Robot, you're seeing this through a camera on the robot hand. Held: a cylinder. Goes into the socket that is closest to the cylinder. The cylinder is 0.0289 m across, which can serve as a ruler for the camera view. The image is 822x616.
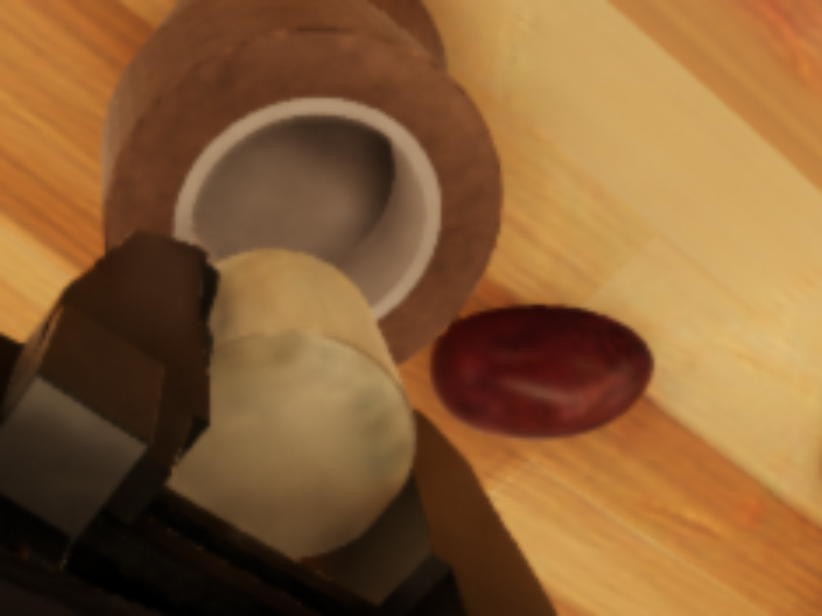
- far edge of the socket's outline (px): (342, 322)
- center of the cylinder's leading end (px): (269, 350)
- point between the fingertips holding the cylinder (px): (264, 395)
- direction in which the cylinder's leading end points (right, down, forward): [-0.07, -0.15, 0.99]
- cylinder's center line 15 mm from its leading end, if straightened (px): (288, 414)

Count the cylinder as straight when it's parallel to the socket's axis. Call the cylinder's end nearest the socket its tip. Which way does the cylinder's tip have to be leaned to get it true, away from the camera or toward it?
Toward

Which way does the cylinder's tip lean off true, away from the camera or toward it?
Away
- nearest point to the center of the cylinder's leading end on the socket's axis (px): (333, 279)

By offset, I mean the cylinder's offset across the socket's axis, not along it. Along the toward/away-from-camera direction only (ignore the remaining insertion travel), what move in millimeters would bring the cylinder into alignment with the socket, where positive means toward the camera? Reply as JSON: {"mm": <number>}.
{"mm": 7.0}

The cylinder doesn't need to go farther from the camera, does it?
No, it doesn't.
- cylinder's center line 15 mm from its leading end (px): (277, 396)

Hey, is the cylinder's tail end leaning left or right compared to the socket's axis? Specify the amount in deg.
2° left
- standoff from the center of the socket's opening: 16.0 mm
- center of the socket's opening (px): (310, 227)
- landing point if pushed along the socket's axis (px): (252, 293)

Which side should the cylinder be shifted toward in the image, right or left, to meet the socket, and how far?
Right, 11.0 mm

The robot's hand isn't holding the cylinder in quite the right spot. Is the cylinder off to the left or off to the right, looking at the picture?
It's off to the left.
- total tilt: 11°
